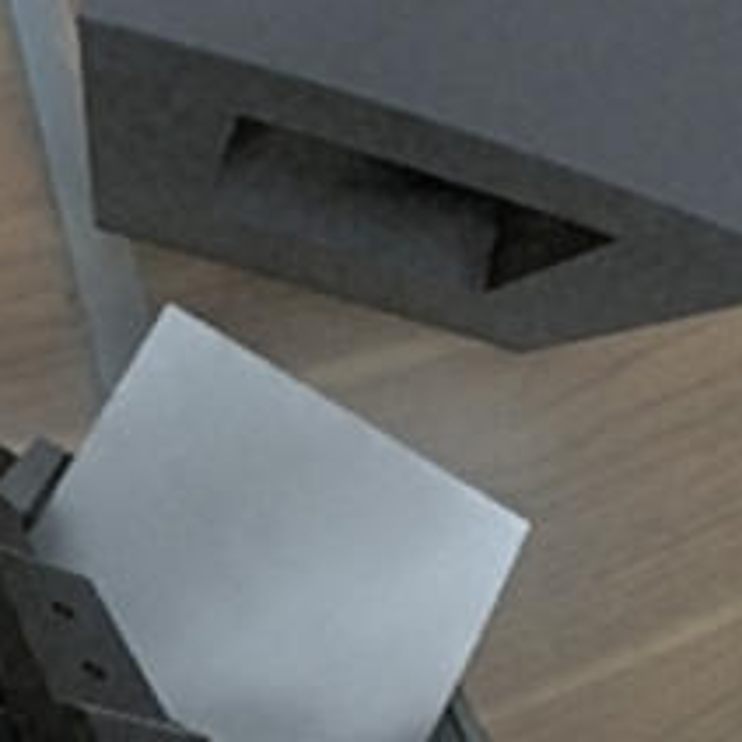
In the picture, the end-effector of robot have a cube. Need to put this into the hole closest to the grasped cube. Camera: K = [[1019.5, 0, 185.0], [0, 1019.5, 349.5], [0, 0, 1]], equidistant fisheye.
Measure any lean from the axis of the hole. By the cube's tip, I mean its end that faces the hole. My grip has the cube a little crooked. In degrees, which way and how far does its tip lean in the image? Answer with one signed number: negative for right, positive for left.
-12°

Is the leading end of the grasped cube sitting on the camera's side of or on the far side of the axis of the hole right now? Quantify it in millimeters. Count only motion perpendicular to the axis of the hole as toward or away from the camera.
Unclear from this view: somewhere between 12.0 mm to the camera's side and 2.0 mm to the camera's side. I'd look again from closer, or from another side.

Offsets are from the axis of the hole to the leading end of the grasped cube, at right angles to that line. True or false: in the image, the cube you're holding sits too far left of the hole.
True

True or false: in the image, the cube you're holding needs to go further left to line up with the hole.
False

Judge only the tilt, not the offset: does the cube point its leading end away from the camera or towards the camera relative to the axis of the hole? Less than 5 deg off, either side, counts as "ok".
away

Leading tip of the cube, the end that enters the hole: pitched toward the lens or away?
Away

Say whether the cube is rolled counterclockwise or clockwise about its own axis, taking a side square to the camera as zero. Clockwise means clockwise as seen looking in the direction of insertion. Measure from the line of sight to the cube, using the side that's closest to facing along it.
clockwise

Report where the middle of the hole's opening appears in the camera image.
[385, 219]

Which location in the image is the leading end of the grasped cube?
[295, 449]

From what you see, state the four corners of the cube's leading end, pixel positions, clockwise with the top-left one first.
[169, 300], [532, 522], [379, 549], [115, 392]

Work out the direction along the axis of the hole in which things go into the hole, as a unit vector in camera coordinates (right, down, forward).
[0.27, -0.96, 0.10]

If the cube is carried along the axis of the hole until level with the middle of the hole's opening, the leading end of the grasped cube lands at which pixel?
[358, 206]
